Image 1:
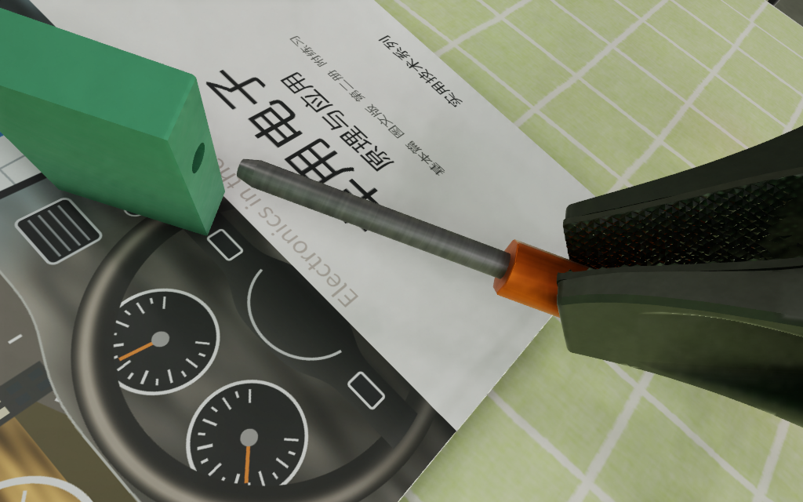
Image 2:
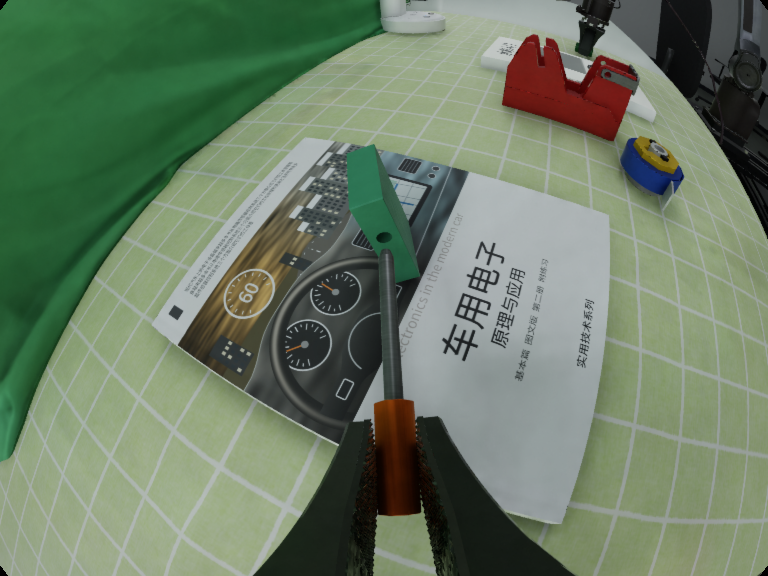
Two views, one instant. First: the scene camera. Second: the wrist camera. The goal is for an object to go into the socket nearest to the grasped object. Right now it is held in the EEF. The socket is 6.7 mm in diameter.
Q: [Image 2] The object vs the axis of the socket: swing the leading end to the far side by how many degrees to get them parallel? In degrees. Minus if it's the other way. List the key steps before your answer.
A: If it were straight, the object would be seen about 51° from end-on
It's seen about 50° from end-on
Its back end leans 51 - 50 = 1° to the near side, so its leading end points to the far side
Final answer: -1
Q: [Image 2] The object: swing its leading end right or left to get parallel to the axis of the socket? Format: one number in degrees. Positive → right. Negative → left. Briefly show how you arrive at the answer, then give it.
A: Leading end at x=385, y=251
50 mm back along its center line: x=392, y=373
If it were straight, that would be at x=402, y=373
The difference has a component of 10.0 px left
At about 3.15 px/mm, that's 10.0 / 3.15 = 3.2 mm
Its back end leans asin(3.2 / 50) = 4° that way, so its leading end points right
Final answer: -4
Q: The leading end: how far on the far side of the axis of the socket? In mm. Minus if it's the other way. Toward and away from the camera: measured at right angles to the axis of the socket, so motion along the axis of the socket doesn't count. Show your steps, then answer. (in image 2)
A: Image 2: leading end at x=385, y=251, socket at x=384, y=237
Image 1: leading end at x=240, y=167, socket at x=198, y=158
Let g be the gap along the axis, d the offset away from image 2's camera, and s the offset to the right in image 2
s ≈ -0.2 mm
In image 2 it looks 5.7 mm out along the axis: 0.75 g + 0.66 d = 5.7
In image 1 it looks 8.4 mm out along the axis: 0.97 g + 0.21 d + 0.15 s = 8.4
Solving: g = 9.0 mm, d = -1.6 mm
Final answer: -1.6
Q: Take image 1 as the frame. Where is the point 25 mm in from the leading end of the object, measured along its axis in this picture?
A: x=353, y=209
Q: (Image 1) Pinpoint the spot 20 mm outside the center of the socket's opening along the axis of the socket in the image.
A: x=290, y=188
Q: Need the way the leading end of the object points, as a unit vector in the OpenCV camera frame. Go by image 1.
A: [-0.94, -0.35, -0.07]
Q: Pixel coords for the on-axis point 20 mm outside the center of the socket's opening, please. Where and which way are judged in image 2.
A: x=389, y=276
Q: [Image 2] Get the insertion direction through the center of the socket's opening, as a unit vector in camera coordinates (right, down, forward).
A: [-0.11, -0.83, 0.54]
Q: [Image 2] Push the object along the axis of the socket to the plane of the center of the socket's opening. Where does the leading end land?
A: x=383, y=235
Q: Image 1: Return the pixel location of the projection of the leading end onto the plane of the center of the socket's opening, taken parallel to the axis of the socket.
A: x=197, y=153
